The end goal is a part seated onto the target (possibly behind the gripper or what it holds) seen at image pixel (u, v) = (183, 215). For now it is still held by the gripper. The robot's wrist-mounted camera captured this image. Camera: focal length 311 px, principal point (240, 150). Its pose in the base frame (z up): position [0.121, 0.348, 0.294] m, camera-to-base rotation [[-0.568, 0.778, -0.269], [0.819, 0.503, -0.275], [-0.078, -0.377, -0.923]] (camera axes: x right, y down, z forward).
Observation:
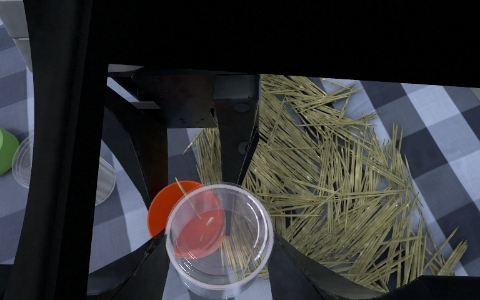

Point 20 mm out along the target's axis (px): (174, 209)

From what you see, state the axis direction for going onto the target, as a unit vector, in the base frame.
[0.00, 0.00, -1.00]

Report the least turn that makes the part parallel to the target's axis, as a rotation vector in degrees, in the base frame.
[0, 15, 0]
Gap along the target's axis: 13.8 mm
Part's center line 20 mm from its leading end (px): (219, 237)

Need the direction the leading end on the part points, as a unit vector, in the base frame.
[0.26, 0.00, -0.97]

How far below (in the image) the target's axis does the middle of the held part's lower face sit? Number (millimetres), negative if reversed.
+20.8

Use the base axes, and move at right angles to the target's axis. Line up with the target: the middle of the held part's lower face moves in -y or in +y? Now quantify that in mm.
31.7 mm -y
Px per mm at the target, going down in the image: 1.7
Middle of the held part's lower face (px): (218, 250)
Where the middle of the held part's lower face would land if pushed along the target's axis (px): (222, 252)
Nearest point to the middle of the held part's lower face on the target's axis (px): (177, 211)

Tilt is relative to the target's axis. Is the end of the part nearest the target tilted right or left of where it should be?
left

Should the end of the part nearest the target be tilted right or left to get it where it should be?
right

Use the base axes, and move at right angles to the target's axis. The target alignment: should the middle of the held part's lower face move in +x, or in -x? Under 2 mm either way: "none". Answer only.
-x

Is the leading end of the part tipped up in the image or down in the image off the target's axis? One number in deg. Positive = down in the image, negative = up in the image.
+12
